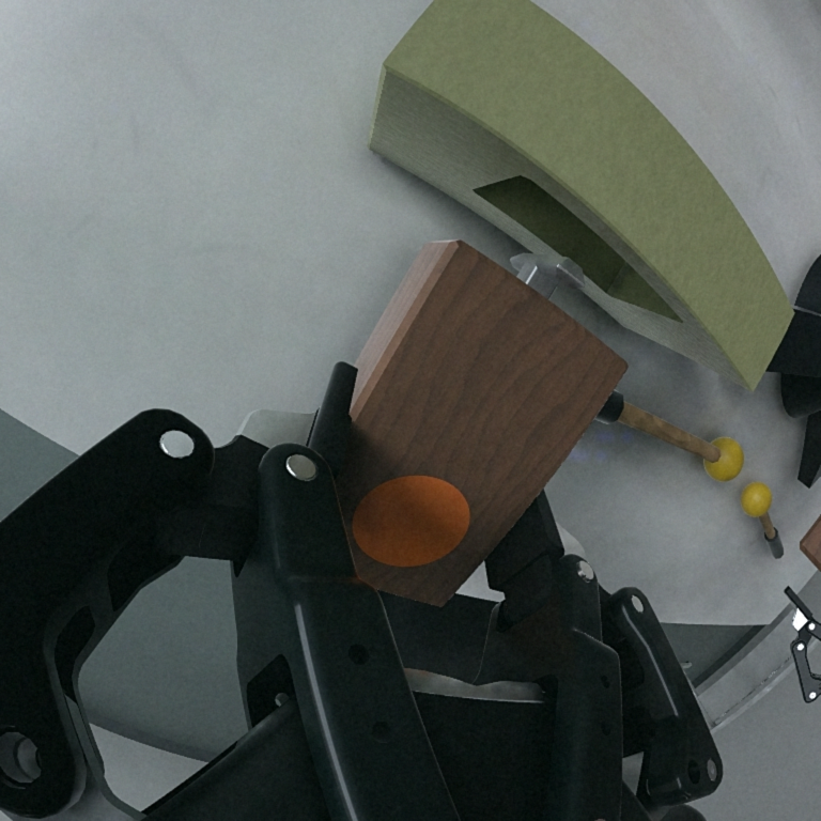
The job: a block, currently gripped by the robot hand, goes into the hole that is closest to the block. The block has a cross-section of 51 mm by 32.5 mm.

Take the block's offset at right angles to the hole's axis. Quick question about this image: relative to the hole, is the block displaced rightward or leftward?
It's displaced leftward.

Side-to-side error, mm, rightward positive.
-5 mm

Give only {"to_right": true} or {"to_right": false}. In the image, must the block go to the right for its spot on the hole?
{"to_right": true}
